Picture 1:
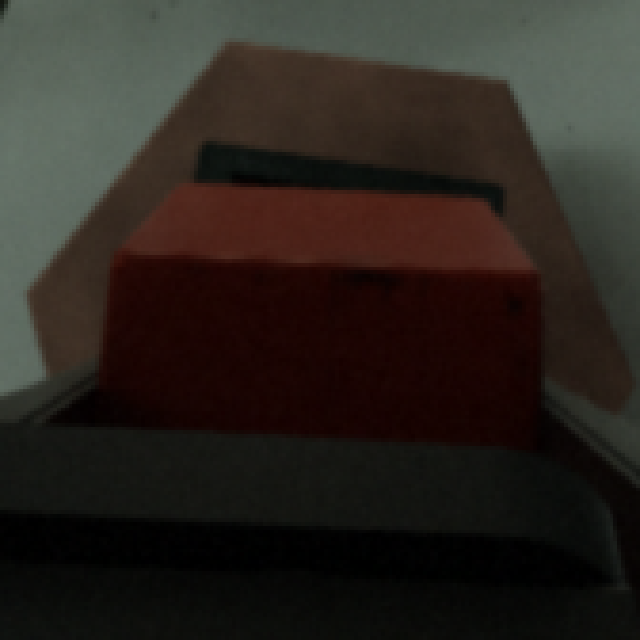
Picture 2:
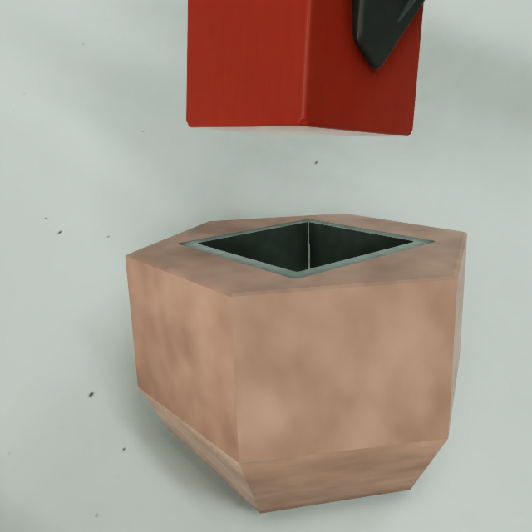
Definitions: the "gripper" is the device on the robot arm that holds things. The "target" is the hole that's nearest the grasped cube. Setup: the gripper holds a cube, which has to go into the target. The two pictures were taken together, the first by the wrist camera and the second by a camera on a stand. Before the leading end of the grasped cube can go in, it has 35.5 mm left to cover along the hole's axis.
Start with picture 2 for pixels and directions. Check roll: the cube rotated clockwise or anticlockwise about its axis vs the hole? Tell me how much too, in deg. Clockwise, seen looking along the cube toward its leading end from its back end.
Anticlockwise, 5°

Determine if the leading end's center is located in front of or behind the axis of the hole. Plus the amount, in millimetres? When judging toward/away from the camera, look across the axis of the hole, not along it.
In front, 2.4 mm

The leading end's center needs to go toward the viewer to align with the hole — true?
No

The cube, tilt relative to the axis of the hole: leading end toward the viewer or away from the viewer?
Toward

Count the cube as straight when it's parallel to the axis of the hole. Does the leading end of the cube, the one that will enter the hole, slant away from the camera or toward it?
toward

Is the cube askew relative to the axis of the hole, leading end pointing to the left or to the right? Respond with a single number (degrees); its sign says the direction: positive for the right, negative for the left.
-4

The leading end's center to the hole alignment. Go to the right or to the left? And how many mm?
Right, 1.0 mm

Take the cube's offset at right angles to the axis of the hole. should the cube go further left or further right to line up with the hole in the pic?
further right
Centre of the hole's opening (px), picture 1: [329, 339]
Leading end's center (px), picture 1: [322, 365]
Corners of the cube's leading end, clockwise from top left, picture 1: [178, 180], [488, 197], [478, 565], [141, 549]
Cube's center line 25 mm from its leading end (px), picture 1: [318, 429]
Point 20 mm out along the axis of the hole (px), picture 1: [328, 362]
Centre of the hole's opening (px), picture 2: [303, 242]
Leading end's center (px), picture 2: [298, 132]
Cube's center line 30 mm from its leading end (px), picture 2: [303, 29]
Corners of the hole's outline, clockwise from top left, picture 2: [196, 243], [308, 221], [415, 241], [296, 272]
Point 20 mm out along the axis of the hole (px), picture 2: [302, 181]
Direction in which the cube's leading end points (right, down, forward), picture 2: [-0.04, 0.98, 0.19]
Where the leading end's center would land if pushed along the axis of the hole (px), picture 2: [300, 244]
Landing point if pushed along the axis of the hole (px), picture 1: [325, 324]

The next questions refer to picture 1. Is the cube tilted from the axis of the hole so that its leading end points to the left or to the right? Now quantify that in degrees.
0°

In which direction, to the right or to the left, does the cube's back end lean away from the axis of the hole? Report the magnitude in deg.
0°

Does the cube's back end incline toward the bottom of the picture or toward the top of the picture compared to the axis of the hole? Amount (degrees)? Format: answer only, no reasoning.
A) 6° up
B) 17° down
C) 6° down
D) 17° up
C

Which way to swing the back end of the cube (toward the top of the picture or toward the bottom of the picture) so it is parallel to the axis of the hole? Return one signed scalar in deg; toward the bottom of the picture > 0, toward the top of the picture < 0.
-6
